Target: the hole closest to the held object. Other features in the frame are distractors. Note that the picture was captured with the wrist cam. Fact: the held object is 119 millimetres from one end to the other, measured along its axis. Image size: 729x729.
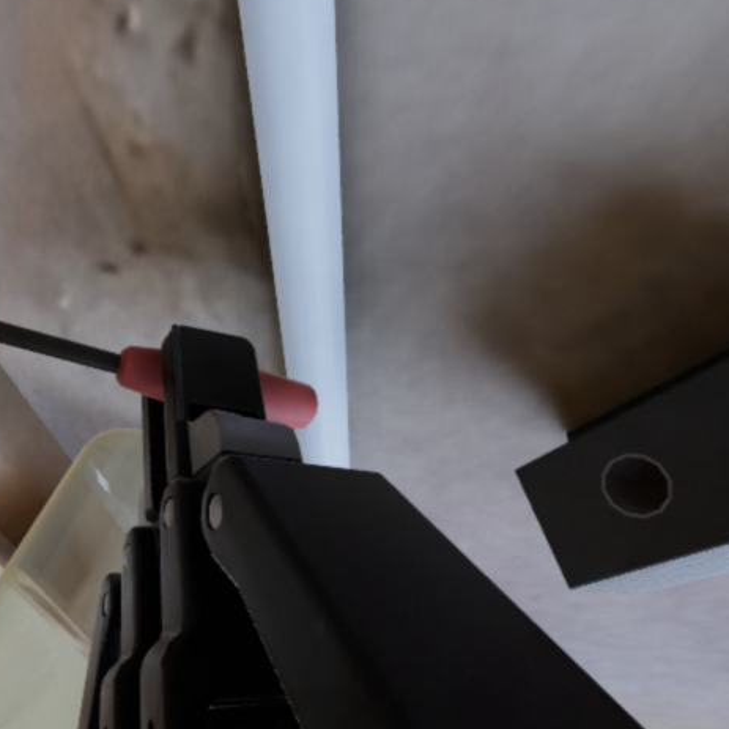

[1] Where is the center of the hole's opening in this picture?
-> (634, 485)
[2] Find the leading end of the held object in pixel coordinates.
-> (309, 408)
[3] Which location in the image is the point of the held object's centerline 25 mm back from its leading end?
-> (222, 387)
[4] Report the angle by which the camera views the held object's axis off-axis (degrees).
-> 60
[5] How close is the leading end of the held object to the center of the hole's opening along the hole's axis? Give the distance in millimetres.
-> 115.1 mm
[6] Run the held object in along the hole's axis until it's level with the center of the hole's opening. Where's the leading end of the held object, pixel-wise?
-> (617, 466)
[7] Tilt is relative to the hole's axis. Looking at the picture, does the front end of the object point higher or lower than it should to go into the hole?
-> lower
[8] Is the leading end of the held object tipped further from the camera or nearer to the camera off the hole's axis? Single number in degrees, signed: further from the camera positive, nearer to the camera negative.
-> -1
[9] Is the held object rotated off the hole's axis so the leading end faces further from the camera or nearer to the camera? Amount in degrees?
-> 1° nearer
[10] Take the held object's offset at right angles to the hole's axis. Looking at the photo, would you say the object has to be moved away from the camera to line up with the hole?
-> No
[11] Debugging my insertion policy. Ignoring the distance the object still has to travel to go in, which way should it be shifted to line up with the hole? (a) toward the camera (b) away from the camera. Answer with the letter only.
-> a
